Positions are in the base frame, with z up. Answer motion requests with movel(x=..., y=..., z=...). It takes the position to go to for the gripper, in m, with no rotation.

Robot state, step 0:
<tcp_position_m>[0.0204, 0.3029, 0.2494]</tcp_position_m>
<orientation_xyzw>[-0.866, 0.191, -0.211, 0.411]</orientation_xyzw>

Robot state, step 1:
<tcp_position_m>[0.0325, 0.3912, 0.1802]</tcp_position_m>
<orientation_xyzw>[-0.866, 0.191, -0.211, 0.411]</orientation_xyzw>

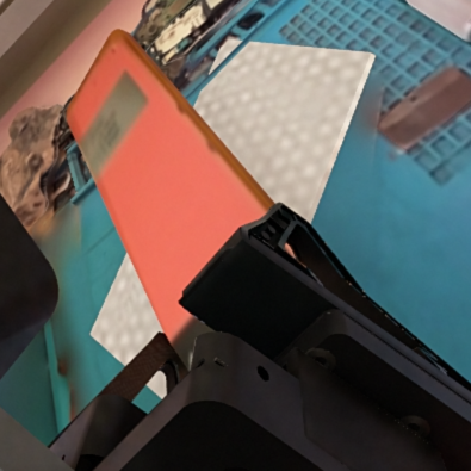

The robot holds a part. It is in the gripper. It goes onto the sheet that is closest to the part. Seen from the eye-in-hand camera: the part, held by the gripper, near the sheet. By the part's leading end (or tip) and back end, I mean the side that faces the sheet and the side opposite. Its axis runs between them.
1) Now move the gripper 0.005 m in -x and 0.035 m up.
movel(x=0.0275, y=0.3912, z=0.2152)
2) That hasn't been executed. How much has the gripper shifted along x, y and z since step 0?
[0.0121, 0.0883, -0.0692]
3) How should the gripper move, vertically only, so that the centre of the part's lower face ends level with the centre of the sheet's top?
movel(x=0.0325, y=0.3912, z=0.1417)
